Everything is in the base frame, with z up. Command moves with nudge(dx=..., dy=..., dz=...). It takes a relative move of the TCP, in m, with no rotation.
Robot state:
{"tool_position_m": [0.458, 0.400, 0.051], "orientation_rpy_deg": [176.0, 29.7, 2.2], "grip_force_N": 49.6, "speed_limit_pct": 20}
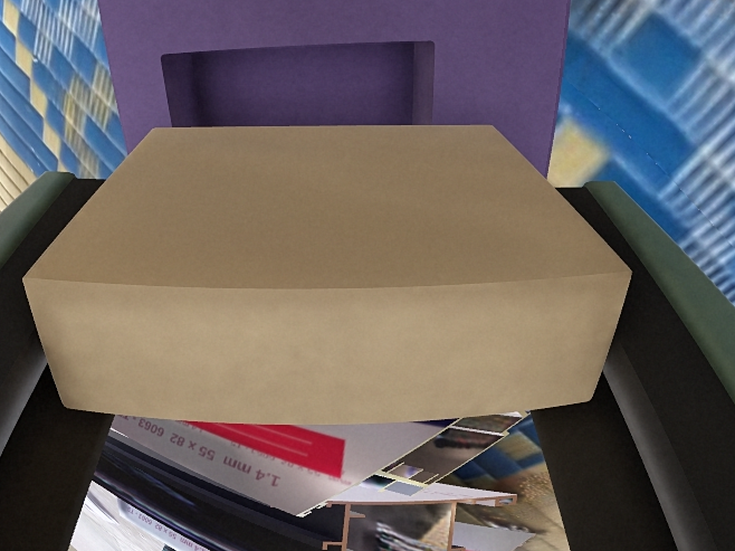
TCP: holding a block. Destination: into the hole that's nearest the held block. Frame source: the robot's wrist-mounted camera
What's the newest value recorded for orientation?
[176.0, 29.7, 2.2]
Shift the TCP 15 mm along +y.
nudge(dx=0.000, dy=0.015, dz=0.000)
